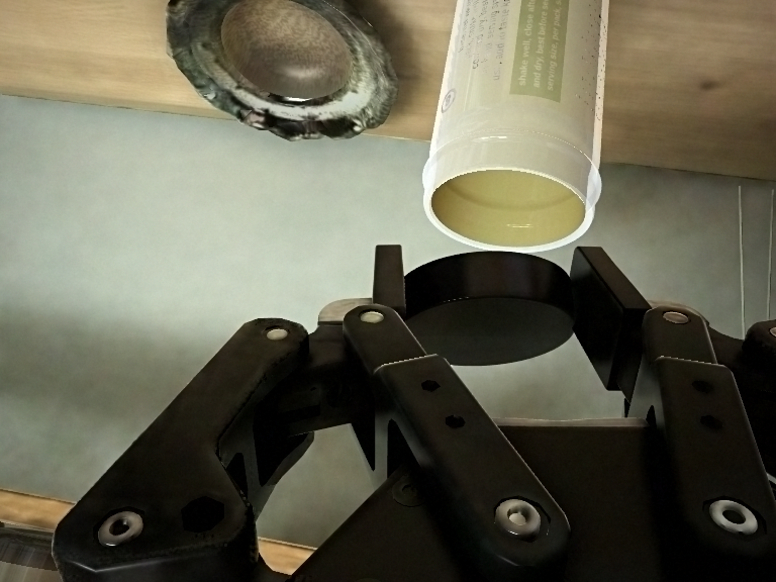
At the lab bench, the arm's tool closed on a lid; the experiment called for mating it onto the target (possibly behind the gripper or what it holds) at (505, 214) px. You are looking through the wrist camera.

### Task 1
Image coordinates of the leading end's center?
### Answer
(480, 295)

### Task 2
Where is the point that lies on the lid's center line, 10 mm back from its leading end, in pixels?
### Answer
(482, 327)

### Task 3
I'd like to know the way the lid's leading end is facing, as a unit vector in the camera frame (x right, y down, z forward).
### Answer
[0.00, -0.89, 0.45]

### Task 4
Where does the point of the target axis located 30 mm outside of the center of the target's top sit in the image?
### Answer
(493, 317)

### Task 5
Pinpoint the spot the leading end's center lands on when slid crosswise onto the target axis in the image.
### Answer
(499, 270)

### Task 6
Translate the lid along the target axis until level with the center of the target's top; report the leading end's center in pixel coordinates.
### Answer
(487, 243)

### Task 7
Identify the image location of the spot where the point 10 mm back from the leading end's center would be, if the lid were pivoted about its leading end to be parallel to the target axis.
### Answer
(476, 327)

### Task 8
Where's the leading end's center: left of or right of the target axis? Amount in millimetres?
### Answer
4.2 mm left

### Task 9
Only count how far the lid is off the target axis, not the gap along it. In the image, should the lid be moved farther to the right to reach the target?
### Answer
Yes

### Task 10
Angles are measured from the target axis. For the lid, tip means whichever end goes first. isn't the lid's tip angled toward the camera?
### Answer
no

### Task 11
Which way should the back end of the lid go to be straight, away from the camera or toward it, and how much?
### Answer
Away from the camera, 3.7 degrees.

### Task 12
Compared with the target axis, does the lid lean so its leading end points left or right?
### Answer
left

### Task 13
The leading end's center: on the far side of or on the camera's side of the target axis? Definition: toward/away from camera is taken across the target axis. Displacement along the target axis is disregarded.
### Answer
far side

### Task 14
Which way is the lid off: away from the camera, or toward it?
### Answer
away

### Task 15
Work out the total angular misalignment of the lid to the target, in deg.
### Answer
11.3
